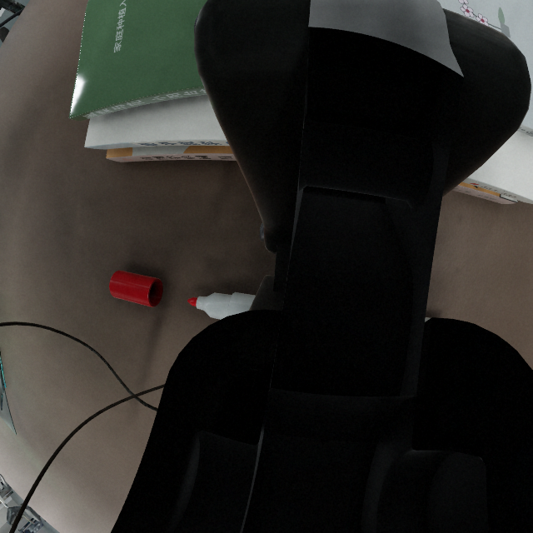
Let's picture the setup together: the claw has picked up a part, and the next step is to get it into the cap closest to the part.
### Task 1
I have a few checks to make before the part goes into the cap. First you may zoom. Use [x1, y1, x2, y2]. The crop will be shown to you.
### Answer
[120, 230, 270, 380]
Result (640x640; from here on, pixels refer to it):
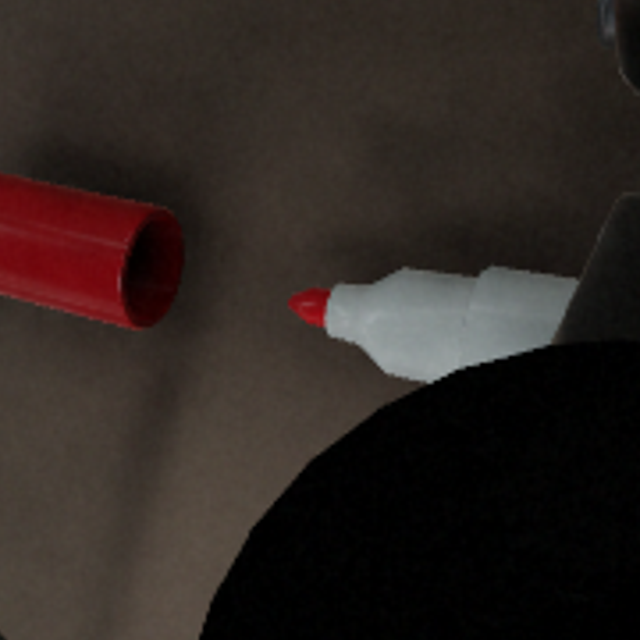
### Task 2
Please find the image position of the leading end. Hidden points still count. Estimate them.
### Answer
[291, 301]
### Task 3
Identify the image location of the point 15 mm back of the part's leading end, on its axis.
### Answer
[405, 322]
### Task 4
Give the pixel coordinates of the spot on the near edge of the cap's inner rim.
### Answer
[127, 263]
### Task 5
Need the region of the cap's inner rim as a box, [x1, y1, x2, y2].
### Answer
[125, 218, 179, 320]
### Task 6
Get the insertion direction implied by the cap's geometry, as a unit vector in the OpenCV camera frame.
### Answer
[-0.98, -0.15, 0.15]
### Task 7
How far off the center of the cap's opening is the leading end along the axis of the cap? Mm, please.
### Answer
22.2 mm
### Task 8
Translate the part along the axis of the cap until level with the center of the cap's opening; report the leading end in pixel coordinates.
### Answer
[139, 267]
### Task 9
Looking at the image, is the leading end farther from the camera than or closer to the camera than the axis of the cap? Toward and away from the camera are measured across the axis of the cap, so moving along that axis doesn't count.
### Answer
closer
